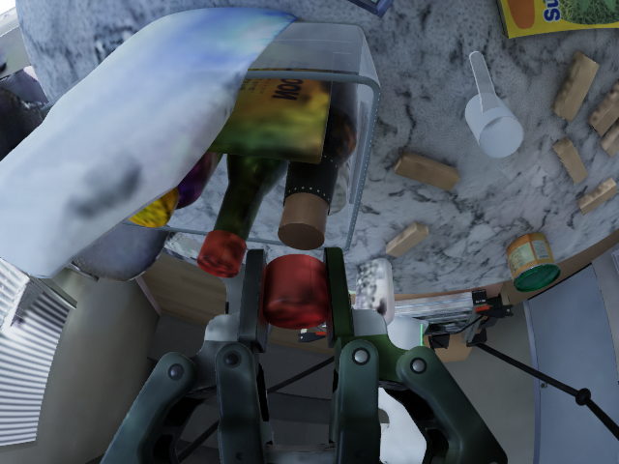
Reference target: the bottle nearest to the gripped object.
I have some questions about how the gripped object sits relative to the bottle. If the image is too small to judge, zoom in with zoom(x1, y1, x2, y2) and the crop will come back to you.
zoom(230, 210, 400, 380)
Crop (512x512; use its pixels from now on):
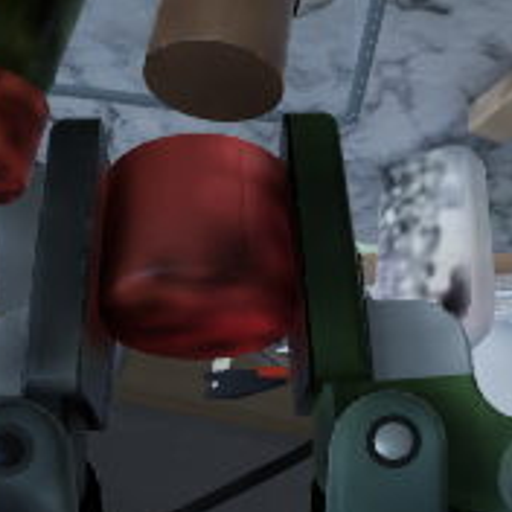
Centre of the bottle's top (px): [212, 84]
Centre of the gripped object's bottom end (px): [198, 190]
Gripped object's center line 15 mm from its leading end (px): [199, 287]
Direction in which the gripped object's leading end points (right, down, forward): [-0.04, -0.73, 0.69]
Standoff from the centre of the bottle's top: 18 mm
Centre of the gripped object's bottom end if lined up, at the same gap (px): [193, 189]
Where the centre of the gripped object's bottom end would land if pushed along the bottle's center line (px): [216, 85]

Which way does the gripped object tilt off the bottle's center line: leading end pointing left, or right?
Left

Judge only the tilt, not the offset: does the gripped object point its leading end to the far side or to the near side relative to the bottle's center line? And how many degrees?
9 deg to the far side

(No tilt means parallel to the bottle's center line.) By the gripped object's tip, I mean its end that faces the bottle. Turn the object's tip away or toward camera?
toward
